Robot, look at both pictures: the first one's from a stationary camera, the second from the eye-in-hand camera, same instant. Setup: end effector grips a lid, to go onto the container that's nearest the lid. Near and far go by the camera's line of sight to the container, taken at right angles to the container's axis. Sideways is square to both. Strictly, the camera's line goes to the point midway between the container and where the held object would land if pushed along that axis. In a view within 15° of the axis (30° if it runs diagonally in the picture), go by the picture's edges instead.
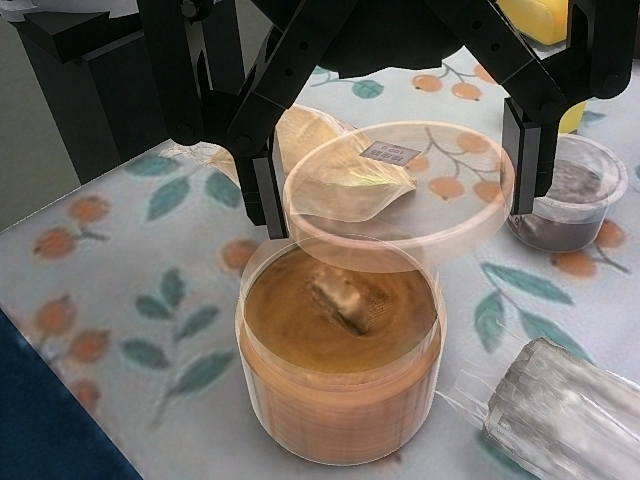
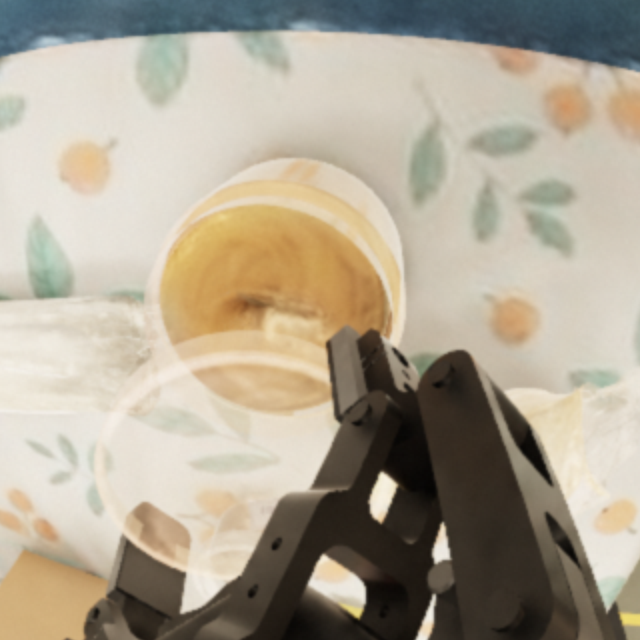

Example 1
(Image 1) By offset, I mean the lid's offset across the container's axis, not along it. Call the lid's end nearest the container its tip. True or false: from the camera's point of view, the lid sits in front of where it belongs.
False
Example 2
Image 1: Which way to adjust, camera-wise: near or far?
Near.
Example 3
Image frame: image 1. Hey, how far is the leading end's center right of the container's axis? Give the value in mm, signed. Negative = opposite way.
19.8
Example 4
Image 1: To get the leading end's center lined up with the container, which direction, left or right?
Left
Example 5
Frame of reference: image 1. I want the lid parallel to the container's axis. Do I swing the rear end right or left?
Right
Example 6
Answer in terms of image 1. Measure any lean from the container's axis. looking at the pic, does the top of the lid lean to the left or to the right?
left
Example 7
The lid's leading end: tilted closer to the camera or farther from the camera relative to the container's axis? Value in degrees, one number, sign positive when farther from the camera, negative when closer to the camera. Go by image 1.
-9
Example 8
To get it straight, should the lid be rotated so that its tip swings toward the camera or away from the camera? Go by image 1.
Away from the camera
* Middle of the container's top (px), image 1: (339, 303)
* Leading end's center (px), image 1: (395, 198)
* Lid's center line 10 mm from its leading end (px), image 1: (393, 175)
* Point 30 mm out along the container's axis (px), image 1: (338, 252)
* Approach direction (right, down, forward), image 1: [0.03, 0.67, 0.74]
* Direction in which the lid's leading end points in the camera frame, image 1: [0.17, 0.78, 0.60]
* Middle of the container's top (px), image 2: (269, 314)
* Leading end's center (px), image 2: (245, 461)
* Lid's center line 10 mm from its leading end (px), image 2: (245, 484)
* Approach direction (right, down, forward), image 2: [0.17, -0.52, 0.84]
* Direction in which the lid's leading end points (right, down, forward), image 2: [-0.05, -0.54, 0.84]
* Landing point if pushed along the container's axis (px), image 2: (268, 398)
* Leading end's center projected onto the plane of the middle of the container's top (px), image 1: (390, 260)
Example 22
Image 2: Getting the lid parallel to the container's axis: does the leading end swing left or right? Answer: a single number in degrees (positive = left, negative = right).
-13
